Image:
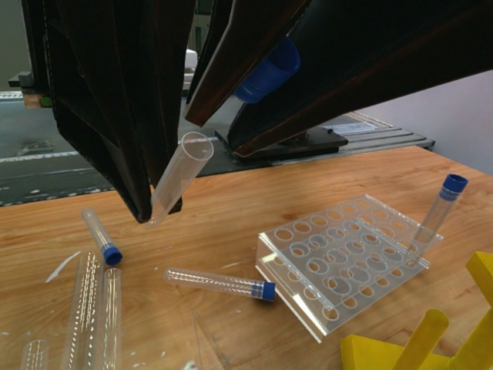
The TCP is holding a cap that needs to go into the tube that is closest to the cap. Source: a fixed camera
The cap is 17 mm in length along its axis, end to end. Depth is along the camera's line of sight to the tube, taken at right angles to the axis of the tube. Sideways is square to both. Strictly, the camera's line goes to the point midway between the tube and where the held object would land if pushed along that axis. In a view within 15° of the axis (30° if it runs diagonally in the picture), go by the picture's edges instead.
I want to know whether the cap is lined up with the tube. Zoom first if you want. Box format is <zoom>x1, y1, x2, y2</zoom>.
<zoom>70, 0, 300, 230</zoom>
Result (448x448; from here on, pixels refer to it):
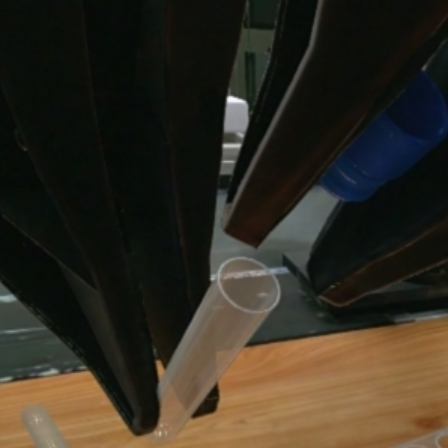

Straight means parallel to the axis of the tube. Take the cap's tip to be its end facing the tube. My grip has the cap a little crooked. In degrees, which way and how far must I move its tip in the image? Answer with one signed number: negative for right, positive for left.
-7°

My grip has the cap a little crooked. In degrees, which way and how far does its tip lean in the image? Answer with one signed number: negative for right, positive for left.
7°

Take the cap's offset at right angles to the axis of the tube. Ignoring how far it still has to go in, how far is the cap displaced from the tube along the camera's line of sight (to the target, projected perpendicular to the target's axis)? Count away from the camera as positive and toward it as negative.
+3 mm

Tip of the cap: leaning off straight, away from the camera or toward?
Away

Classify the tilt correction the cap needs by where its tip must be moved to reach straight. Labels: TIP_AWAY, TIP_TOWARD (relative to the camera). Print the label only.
TIP_TOWARD

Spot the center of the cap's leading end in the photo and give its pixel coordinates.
(339,173)

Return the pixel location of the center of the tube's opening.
(249,284)

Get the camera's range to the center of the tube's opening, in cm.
10.1 cm

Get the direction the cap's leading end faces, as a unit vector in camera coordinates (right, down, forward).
[-0.53, 0.26, 0.81]

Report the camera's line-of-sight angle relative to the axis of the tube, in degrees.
41 degrees

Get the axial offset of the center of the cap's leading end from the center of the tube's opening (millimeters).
29 mm

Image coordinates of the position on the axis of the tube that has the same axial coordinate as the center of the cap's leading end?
(320,174)

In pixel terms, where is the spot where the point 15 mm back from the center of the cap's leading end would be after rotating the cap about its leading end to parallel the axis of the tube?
(396,89)
